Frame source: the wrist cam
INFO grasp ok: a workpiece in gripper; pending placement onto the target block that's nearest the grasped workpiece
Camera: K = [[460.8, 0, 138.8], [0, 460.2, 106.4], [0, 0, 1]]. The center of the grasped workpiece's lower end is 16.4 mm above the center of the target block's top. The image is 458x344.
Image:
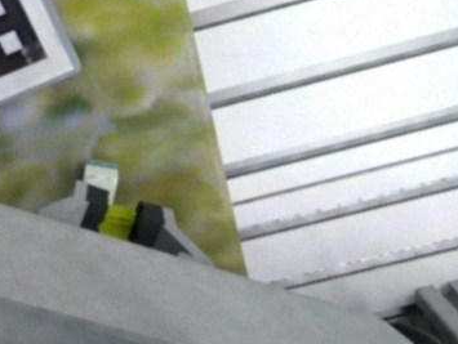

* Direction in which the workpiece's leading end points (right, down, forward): [-0.04, -0.32, 0.95]

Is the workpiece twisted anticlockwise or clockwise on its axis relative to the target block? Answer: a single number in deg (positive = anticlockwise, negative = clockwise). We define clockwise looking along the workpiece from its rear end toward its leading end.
-2
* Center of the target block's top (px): (96, 200)
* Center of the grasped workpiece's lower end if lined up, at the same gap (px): (94, 219)
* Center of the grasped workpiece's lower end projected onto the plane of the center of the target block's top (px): (113, 201)
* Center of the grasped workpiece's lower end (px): (112, 220)

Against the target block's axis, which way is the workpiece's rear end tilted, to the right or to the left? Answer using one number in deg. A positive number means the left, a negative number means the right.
0
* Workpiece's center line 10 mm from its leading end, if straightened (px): (112, 233)

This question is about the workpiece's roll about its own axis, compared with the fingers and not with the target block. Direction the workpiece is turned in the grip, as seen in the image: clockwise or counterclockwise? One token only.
counterclockwise

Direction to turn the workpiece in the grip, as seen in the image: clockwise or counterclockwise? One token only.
clockwise
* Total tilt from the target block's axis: 1 degree
